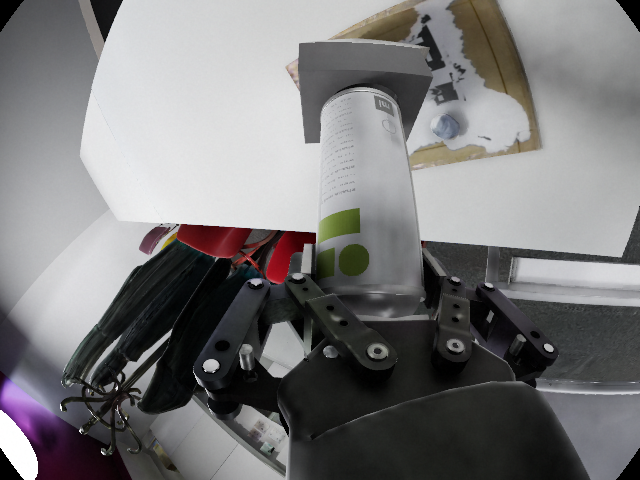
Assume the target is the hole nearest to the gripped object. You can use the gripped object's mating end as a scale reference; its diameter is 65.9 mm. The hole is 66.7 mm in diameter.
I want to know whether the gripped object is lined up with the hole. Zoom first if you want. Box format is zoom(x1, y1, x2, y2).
zoom(210, 40, 550, 380)
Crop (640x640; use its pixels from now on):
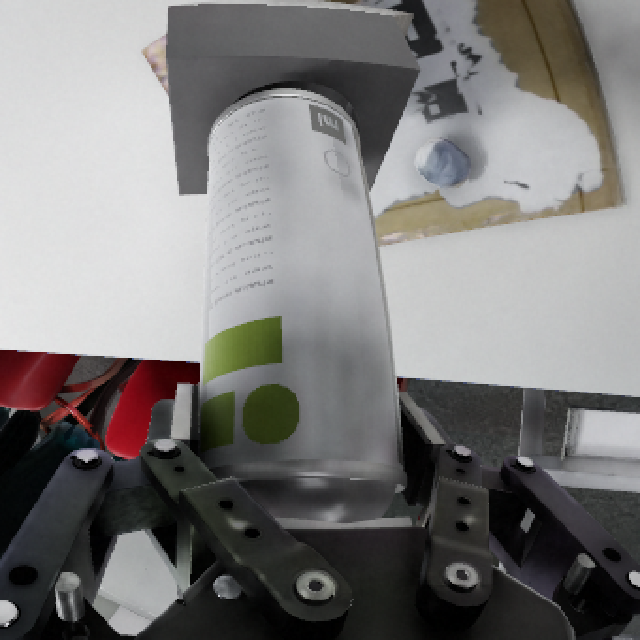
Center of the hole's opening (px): [289, 134]
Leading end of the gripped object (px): [284, 148]
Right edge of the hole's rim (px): [359, 126]
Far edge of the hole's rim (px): [296, 178]
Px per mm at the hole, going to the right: 2.1
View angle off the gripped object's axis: 43 degrees
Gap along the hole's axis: 15.7 mm
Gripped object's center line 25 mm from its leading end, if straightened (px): [291, 191]
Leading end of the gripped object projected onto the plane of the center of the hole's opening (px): [279, 123]
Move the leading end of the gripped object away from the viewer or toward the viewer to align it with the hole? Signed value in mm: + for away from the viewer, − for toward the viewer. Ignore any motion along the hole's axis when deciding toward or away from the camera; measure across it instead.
8.1
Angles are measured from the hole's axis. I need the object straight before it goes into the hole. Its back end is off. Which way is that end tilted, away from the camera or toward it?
Toward the camera.
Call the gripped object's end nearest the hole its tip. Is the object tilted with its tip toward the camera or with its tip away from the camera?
It's tilted 4° with its tip away from the camera.
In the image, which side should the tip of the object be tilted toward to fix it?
Left
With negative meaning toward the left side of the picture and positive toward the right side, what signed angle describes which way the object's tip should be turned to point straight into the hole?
-3°
